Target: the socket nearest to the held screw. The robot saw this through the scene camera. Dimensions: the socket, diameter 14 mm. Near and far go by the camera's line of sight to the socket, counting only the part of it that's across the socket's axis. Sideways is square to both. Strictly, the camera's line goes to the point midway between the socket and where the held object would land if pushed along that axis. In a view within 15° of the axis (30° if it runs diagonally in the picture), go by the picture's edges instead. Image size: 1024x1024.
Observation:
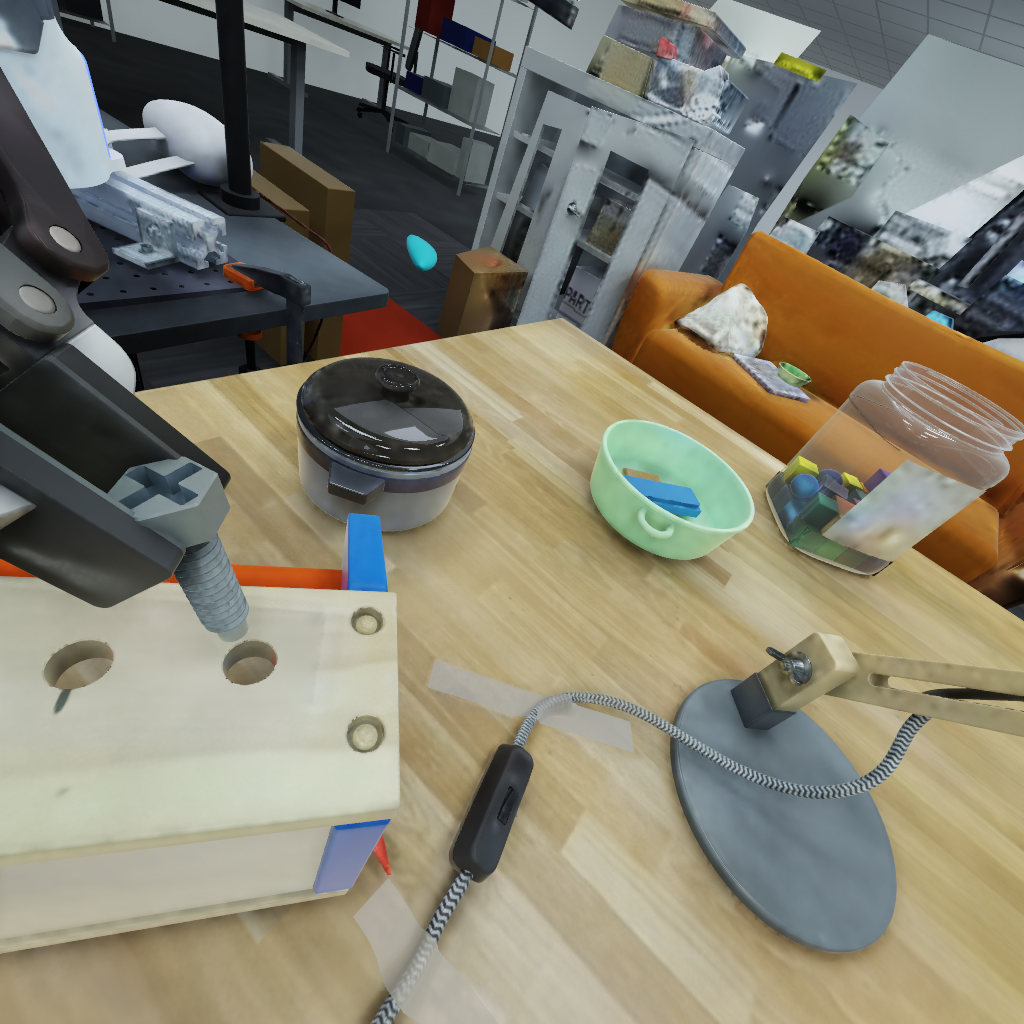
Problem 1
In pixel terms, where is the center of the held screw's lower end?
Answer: [234, 631]

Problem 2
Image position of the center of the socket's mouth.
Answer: [250, 661]

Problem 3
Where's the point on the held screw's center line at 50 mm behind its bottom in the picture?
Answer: [164, 490]

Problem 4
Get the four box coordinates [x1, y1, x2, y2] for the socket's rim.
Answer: [222, 640, 276, 684]

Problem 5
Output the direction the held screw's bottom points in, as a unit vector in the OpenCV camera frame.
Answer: [-0.11, 0.73, 0.68]

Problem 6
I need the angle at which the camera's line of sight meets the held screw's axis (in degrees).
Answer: 39°

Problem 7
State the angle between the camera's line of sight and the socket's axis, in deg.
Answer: 28°

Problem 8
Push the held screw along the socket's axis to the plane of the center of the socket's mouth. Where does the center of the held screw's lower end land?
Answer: [236, 661]

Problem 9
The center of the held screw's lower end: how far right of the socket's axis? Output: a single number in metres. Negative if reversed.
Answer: -0.0033

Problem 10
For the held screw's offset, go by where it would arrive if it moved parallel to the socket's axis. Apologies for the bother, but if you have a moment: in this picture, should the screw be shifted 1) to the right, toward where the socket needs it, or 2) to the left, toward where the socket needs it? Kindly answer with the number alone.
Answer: 1

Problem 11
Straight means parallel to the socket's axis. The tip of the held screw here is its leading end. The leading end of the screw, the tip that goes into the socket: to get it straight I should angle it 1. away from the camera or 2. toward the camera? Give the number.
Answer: 1

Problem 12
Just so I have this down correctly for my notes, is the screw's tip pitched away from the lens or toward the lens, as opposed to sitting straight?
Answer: Toward
